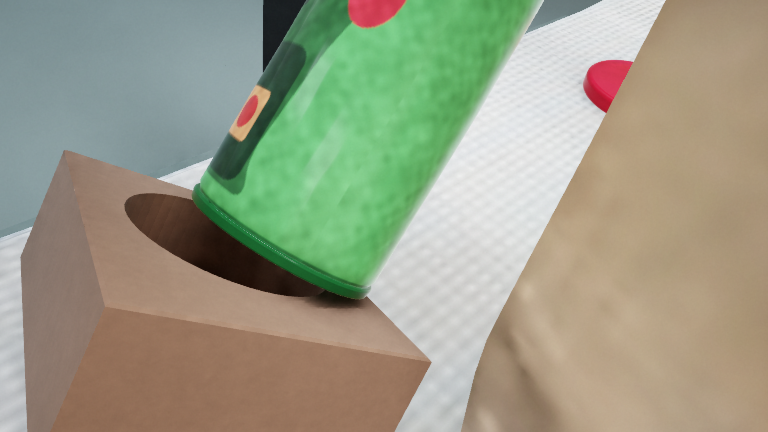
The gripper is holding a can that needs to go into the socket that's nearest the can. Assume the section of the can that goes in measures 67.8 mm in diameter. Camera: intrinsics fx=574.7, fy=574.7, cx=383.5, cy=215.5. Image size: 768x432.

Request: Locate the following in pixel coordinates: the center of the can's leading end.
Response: (281, 244)
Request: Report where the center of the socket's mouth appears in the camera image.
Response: (231, 241)
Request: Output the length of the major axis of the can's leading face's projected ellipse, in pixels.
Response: 203
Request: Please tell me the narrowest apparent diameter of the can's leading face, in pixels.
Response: 35
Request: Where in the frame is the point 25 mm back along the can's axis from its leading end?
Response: (320, 181)
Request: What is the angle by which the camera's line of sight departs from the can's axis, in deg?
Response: 80
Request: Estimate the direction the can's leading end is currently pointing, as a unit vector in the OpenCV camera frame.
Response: [-0.53, 0.85, 0.03]
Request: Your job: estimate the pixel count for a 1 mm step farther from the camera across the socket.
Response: 0.9
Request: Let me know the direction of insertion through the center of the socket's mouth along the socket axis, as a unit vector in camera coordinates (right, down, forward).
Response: [-0.45, 0.88, 0.14]
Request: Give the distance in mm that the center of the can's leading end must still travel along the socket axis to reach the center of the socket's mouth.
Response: 5.6 mm
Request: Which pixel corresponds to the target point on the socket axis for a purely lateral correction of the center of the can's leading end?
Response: (238, 226)
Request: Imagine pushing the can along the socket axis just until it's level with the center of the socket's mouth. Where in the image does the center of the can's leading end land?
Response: (274, 259)
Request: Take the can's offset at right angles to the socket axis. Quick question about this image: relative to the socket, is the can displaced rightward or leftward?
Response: It's displaced rightward.
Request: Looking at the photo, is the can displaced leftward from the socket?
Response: No
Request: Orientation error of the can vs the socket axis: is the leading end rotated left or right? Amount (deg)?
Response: 6° left
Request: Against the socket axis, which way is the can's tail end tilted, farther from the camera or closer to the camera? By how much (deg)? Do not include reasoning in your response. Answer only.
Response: 5° farther
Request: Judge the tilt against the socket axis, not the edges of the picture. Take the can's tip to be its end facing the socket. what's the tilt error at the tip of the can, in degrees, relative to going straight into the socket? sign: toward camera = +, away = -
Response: +5°
